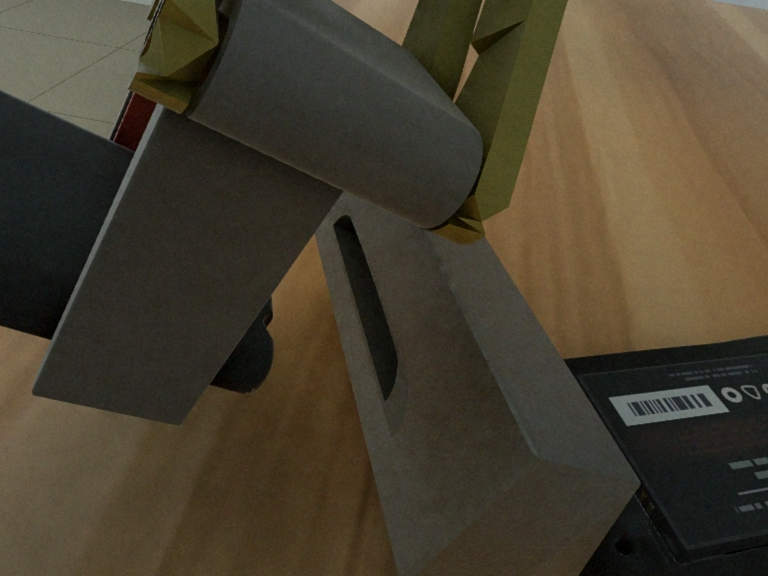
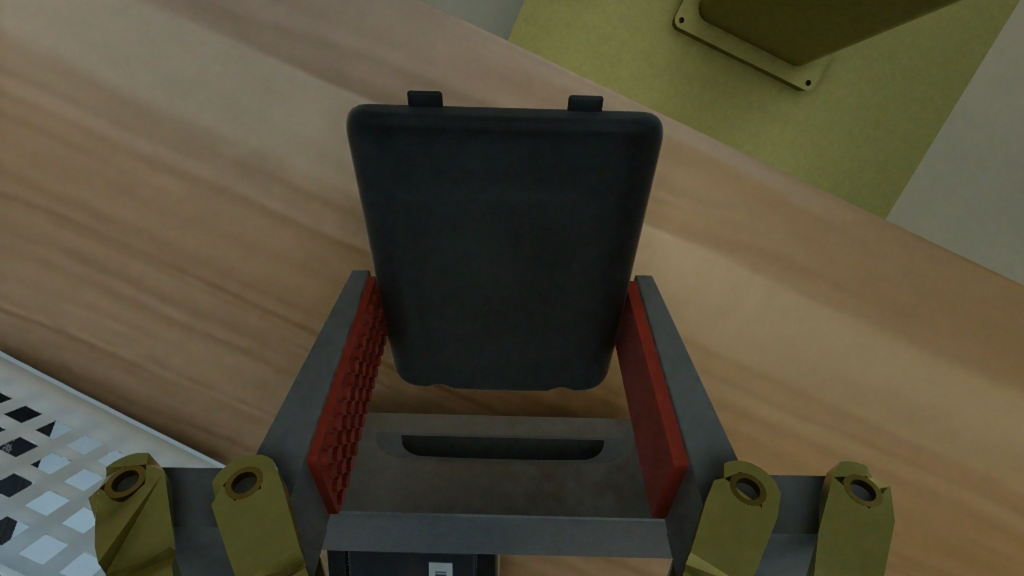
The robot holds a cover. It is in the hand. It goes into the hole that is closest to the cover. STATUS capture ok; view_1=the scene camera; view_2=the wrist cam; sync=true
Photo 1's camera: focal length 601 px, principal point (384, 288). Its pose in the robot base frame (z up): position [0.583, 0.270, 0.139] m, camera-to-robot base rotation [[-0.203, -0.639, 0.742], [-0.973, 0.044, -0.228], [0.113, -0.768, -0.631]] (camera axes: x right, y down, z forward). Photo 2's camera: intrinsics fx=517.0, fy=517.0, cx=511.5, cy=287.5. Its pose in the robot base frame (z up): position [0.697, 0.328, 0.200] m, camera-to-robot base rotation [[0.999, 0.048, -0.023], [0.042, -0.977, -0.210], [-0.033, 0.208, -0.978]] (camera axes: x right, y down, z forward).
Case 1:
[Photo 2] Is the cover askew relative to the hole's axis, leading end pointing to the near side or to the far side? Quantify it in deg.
3° to the far side
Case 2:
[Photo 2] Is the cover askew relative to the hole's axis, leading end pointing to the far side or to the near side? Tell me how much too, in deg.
3° to the far side
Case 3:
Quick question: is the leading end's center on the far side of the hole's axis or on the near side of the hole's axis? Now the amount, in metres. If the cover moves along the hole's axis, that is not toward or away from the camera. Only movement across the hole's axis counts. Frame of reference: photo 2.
0.0079 m to the far side
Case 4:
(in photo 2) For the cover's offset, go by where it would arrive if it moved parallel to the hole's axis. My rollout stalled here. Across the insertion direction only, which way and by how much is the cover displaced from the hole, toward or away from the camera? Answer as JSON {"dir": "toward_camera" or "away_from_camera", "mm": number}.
{"dir": "away_from_camera", "mm": 7.9}
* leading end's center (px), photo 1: (267, 285)
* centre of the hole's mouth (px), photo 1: (362, 286)
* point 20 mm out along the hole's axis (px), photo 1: (289, 259)
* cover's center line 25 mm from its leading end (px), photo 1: (160, 243)
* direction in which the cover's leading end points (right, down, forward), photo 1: [0.79, 0.35, 0.51]
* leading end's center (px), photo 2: (501, 385)
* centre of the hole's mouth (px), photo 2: (502, 448)
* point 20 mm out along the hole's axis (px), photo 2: (503, 409)
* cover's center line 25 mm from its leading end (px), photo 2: (501, 329)
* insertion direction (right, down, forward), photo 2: [-0.02, 0.78, 0.63]
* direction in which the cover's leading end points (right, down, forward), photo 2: [-0.02, 0.74, 0.67]
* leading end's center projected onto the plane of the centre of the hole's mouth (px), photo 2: (500, 427)
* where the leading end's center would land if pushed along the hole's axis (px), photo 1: (347, 312)
